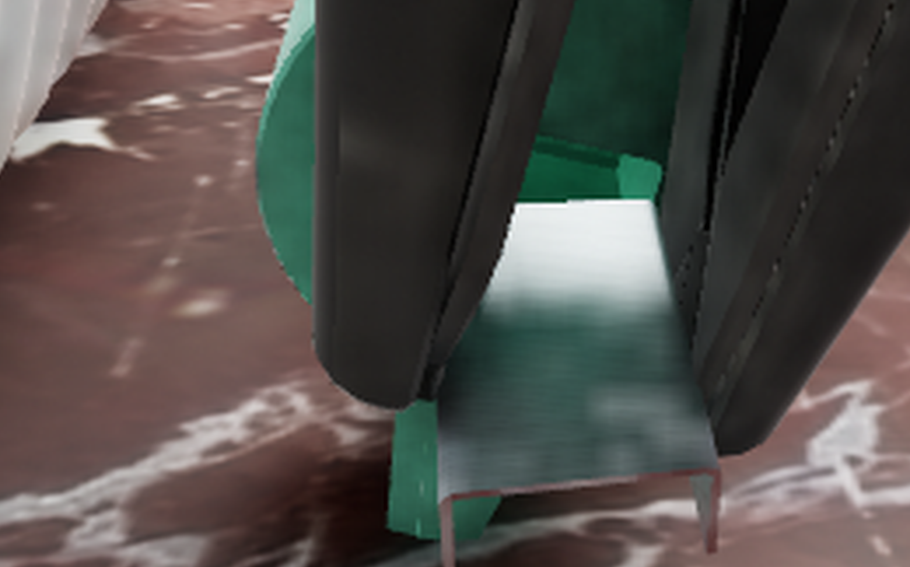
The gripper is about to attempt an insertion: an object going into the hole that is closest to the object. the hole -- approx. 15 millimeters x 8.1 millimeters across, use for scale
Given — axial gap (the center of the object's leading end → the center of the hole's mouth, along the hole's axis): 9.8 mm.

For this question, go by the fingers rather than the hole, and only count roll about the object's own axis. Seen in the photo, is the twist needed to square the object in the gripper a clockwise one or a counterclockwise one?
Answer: It's a clockwise twist.
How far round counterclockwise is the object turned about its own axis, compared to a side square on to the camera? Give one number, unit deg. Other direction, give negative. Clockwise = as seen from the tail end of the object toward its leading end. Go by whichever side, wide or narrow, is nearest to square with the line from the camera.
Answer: -6
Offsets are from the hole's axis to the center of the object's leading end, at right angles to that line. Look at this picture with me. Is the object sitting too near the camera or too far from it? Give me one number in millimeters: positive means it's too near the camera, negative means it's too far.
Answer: +1.7 mm
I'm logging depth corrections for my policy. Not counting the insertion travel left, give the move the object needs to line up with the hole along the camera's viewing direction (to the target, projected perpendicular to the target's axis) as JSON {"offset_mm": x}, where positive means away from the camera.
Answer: {"offset_mm": 1.7}
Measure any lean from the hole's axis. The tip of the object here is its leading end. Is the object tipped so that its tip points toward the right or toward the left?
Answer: Its tip points toward the left.
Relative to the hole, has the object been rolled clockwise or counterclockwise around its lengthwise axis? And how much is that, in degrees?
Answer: Counterclockwise, 15°
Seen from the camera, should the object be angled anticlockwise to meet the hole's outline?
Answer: No
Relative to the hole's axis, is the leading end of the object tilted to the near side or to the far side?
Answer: Near side
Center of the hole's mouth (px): (538, 191)
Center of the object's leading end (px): (546, 245)
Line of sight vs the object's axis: 36°
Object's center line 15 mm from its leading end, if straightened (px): (556, 394)
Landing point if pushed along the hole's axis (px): (541, 169)
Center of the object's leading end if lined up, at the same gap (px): (543, 269)
